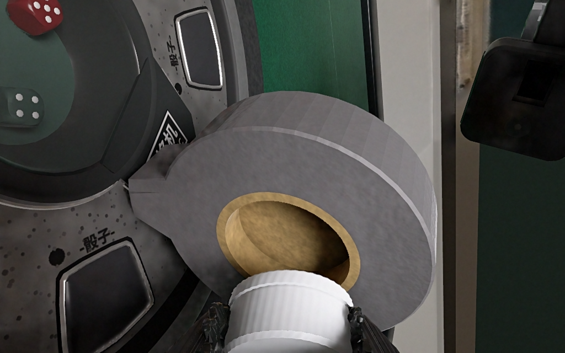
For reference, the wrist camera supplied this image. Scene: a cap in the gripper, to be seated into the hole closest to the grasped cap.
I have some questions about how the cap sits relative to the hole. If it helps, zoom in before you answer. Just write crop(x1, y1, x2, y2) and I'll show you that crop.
crop(180, 103, 430, 353)
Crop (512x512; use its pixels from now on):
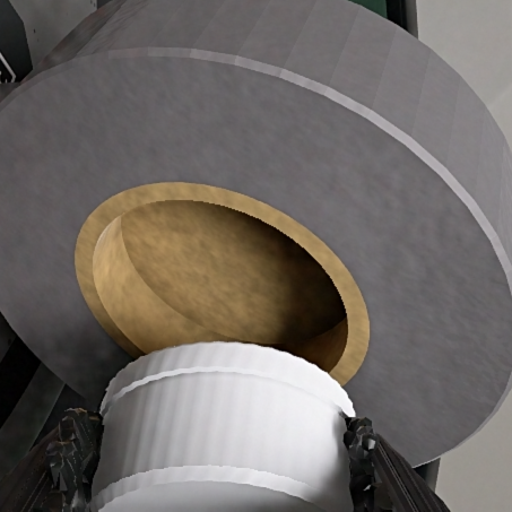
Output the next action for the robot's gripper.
Tilt the cap's back end 15.3 degrees left, pivoting on its leading end. Move the cap 6.6 mm left and 7.1 mm closer to the camera. Then push it straight in.
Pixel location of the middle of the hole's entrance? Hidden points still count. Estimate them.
(214, 305)
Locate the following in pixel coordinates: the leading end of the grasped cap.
(227, 414)
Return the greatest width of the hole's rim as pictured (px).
270
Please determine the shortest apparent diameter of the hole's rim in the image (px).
174
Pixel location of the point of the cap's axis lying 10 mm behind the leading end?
(223, 493)
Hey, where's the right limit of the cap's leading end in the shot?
(348, 436)
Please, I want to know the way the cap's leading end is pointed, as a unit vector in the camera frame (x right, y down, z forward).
[0.07, -0.66, 0.75]
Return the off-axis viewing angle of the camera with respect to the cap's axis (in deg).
59.6
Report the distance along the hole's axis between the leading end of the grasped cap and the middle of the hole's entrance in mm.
9.2 mm
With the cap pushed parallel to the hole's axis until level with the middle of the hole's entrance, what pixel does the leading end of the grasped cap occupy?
(248, 357)
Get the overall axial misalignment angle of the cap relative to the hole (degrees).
15.3
